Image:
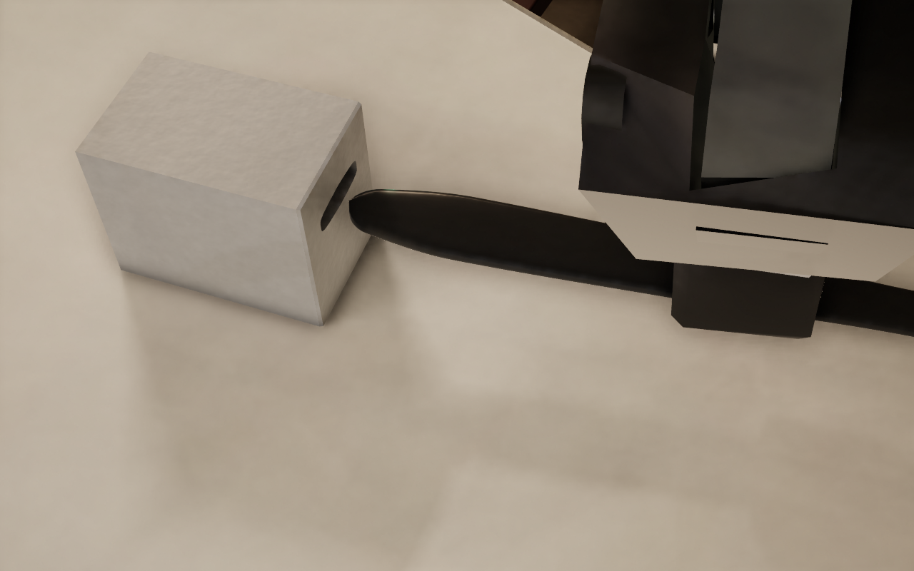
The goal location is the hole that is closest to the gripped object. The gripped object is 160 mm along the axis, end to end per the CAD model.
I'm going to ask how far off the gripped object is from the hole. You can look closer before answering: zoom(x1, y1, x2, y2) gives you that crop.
zoom(260, 70, 590, 400)
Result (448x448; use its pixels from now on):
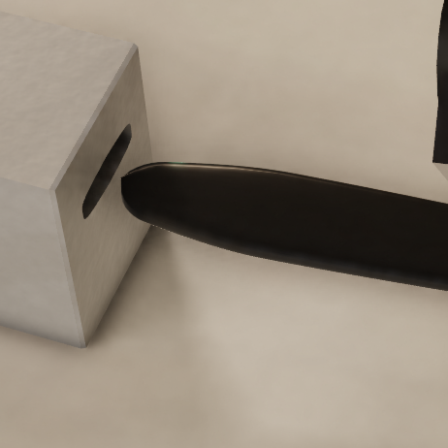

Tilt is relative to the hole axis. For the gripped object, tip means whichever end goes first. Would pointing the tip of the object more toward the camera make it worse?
Yes

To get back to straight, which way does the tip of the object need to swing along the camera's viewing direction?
Away from the camera

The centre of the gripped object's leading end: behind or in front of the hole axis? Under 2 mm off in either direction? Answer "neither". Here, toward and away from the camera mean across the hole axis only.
neither

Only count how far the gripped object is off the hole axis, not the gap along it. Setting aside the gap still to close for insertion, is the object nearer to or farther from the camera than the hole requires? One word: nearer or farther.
farther

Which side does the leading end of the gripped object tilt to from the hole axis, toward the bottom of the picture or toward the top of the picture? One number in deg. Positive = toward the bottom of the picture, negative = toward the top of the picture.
4.1

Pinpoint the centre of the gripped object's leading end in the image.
x=121, y=185

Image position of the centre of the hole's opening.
x=107, y=170

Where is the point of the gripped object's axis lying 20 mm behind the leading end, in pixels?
x=283, y=215

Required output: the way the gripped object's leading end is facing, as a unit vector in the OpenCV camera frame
[-0.97, -0.18, 0.17]

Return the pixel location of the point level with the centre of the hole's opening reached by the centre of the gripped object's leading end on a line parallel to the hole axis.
x=108, y=182

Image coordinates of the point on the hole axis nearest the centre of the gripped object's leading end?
x=120, y=174

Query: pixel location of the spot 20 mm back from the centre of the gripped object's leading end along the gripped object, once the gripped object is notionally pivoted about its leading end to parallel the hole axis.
x=278, y=226

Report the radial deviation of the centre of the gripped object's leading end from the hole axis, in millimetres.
1.9
